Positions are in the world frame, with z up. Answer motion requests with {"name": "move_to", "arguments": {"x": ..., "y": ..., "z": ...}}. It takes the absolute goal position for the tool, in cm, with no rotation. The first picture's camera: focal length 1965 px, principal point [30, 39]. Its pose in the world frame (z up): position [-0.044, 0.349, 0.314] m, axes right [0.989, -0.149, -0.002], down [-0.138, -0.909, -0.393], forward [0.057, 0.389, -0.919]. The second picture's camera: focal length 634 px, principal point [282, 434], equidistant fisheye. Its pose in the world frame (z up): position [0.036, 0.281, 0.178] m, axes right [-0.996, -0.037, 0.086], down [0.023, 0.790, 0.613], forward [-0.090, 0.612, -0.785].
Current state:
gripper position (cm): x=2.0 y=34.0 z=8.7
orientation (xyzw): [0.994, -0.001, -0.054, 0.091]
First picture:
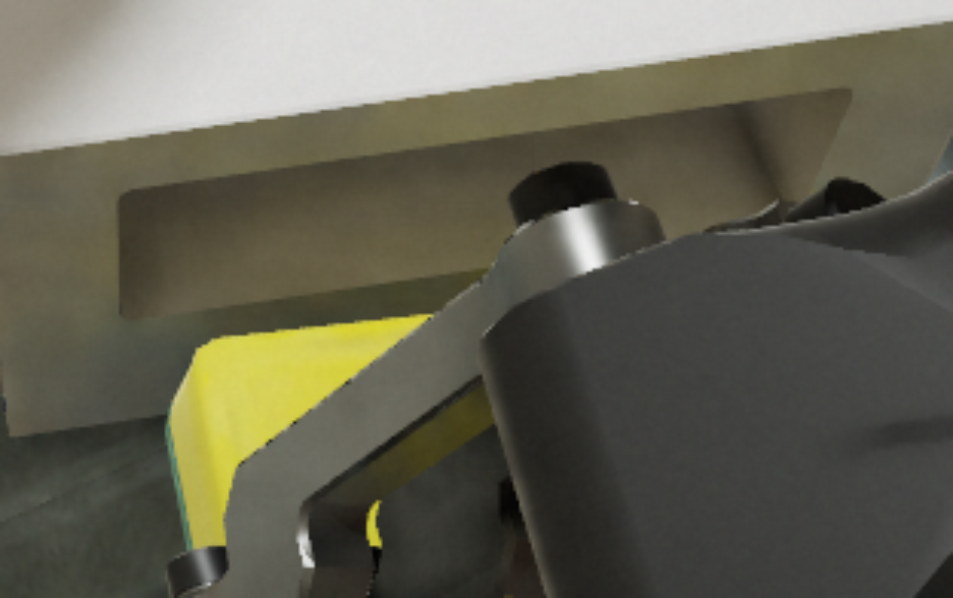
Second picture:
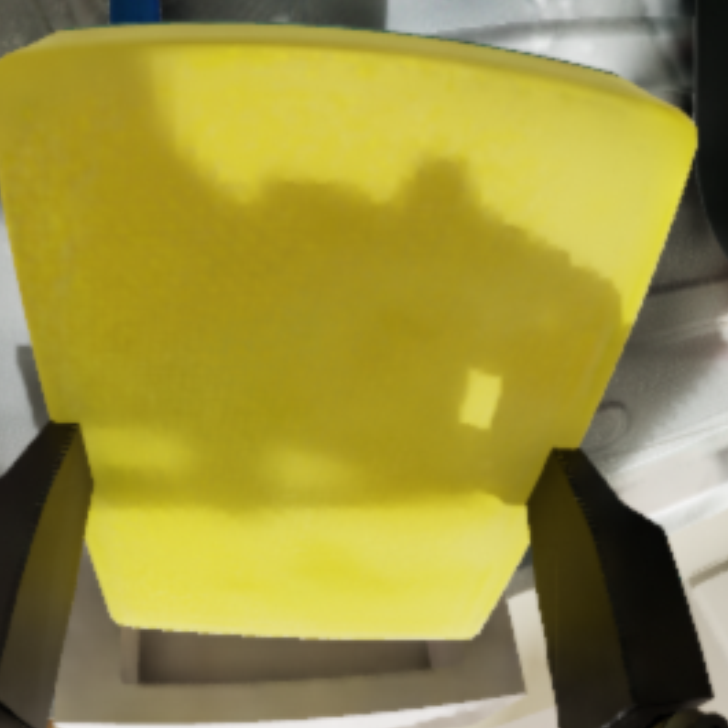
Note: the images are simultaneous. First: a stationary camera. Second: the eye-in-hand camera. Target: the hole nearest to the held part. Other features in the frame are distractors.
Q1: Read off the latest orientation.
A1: [0.994, -0.001, -0.054, 0.091]
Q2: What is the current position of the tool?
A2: x=2.0 y=34.0 z=8.7
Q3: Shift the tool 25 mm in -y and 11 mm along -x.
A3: {"name": "move_to", "arguments": {"x": 0.9, "y": 31.5, "z": 8.7}}
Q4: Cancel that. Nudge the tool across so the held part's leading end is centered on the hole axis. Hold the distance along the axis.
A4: {"name": "move_to", "arguments": {"x": 2.0, "y": 34.1, "z": 8.9}}
